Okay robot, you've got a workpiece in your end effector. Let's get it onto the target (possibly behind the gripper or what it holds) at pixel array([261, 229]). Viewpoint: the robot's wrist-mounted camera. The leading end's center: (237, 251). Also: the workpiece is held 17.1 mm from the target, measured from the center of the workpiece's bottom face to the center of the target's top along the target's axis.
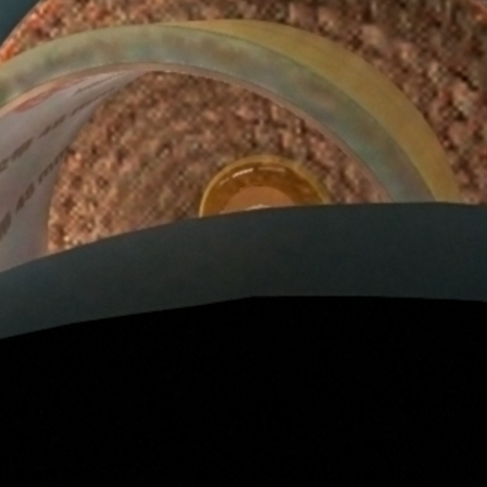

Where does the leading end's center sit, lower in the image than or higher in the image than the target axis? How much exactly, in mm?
0.0 mm
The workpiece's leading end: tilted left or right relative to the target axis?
Left
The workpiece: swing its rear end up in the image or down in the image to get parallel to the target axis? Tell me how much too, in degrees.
Down, 2 degrees
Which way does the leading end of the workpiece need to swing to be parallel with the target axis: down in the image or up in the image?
Up
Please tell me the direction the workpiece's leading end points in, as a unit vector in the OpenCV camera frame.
[0.13, -0.20, 0.97]
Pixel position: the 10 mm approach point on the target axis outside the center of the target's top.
(248, 241)
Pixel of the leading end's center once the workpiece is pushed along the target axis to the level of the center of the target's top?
(261, 229)
